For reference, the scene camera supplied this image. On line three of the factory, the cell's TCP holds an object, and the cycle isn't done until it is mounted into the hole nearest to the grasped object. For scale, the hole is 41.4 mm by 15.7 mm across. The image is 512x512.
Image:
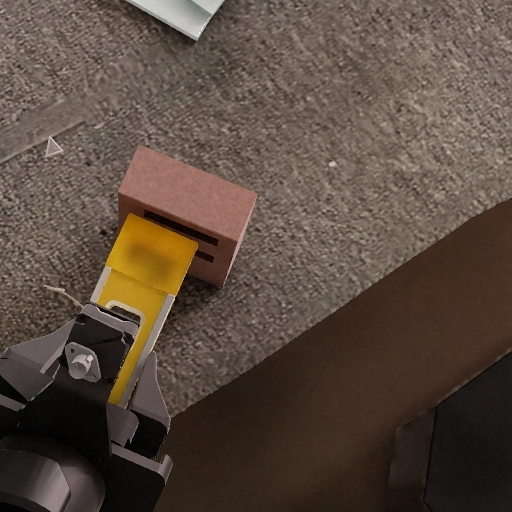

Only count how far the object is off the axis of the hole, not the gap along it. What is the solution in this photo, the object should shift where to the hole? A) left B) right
B
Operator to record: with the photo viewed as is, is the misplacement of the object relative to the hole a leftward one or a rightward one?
Leftward
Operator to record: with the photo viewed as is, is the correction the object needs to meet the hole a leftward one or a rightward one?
Rightward
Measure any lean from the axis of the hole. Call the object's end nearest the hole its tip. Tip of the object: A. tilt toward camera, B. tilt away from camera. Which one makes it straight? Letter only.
B
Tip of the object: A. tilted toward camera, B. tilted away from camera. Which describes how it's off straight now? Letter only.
A
